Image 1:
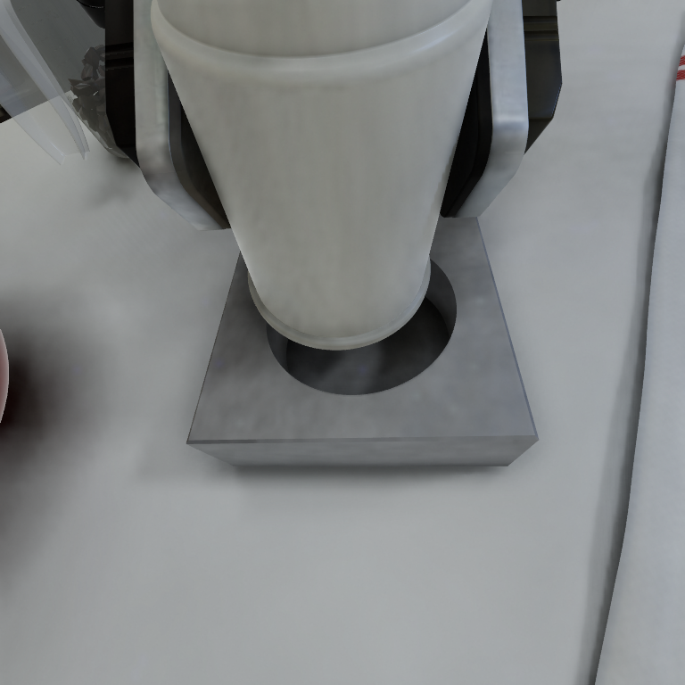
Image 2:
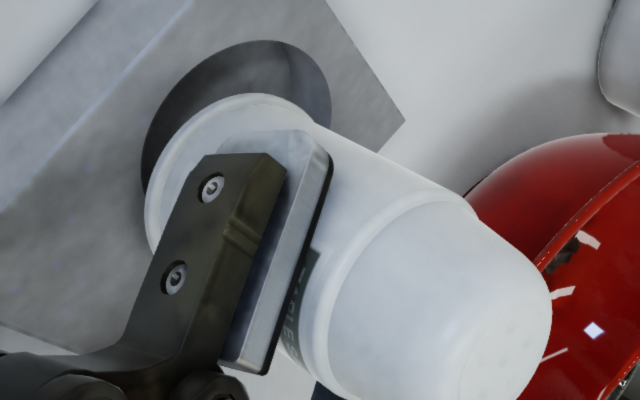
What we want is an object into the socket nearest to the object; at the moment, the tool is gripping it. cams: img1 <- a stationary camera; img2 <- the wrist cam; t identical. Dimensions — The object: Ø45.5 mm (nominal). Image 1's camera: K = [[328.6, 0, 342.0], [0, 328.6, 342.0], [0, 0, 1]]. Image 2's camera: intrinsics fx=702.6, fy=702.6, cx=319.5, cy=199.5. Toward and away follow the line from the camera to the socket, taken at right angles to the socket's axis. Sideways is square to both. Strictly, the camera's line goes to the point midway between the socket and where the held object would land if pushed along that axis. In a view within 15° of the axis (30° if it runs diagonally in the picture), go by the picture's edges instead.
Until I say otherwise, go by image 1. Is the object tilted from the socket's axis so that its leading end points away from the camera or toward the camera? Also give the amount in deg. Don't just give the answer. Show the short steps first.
Leading end at [338, 269]
30 mm back along its center line: [328, 162]
If it were straight, that would be at [308, 150]
The difference has a component of 13.4 px toward the camera
At about 2.98 px/mm, that's 13.4 / 2.98 = 4.5 mm
Its rear end leans asin(4.5 / 30) = 9° that way, so its leading end points away from the camera
Answer: 9° away
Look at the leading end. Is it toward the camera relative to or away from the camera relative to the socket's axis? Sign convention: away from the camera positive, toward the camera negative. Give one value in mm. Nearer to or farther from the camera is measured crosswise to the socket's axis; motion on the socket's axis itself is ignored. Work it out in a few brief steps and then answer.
Image 1: leading end at [338, 269], socket at [357, 306]
Image 2: leading end at [240, 195], socket at [243, 146]
Let g be the gap along the axis, d the offset away from image 1's camera, and s the offset to the right in image 1
s ≈ -2.4 mm
In image 1 it looks 10.3 mm out along the axis: 0.63 g + 0.78 d + 0.02 s = 10.3
In image 2 it looks 8.5 mm across the axis (down is positive): 0.99 d + 0.17 s = 8.5
Solving: g = 5.3 mm, d = 9.0 mm
Answer: +9.0
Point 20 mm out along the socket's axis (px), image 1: [343, 245]
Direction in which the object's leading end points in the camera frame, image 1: [0.05, 0.41, 0.91]
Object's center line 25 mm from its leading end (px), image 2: [310, 239]
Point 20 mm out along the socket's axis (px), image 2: [296, 191]
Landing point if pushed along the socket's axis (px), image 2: [228, 183]
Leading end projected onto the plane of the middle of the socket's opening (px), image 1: [342, 282]
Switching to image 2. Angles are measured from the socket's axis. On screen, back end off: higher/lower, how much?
Higher, 7°
